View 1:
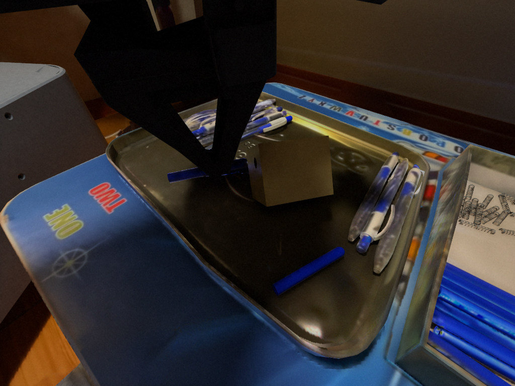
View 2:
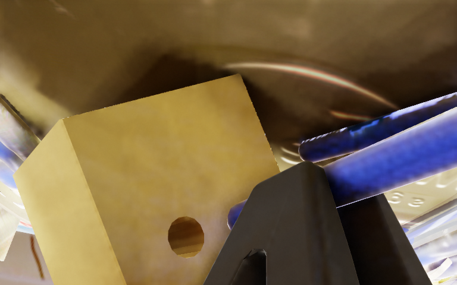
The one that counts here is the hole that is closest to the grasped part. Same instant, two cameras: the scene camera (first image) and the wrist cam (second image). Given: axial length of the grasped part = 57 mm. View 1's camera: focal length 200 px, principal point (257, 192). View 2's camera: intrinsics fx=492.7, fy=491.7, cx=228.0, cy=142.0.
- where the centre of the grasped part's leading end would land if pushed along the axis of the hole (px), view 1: (252, 161)
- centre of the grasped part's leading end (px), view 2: (237, 222)
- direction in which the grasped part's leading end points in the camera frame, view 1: [0.96, -0.23, 0.16]
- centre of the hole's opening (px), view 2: (186, 236)
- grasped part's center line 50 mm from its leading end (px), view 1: (178, 176)
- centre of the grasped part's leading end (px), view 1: (247, 162)
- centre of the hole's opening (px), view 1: (255, 162)
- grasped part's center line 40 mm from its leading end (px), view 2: (394, 161)
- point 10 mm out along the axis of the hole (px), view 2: (211, 230)

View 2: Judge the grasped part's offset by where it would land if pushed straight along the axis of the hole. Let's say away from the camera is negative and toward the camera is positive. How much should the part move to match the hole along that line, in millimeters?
+9.9 mm
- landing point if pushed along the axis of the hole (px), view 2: (227, 224)
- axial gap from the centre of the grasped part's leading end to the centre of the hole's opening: 3.8 mm

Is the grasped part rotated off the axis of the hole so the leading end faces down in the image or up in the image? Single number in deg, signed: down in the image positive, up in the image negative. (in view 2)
4

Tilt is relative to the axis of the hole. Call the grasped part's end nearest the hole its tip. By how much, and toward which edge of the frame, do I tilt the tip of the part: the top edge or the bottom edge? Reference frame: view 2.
4° toward the top edge

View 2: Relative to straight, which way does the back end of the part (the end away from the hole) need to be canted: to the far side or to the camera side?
Camera side

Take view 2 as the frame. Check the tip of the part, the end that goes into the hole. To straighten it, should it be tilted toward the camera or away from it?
Away from it

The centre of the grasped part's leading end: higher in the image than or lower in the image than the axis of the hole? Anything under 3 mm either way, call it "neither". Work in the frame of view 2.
neither
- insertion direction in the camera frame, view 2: [-0.53, 0.26, 0.81]

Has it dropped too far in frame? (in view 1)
No
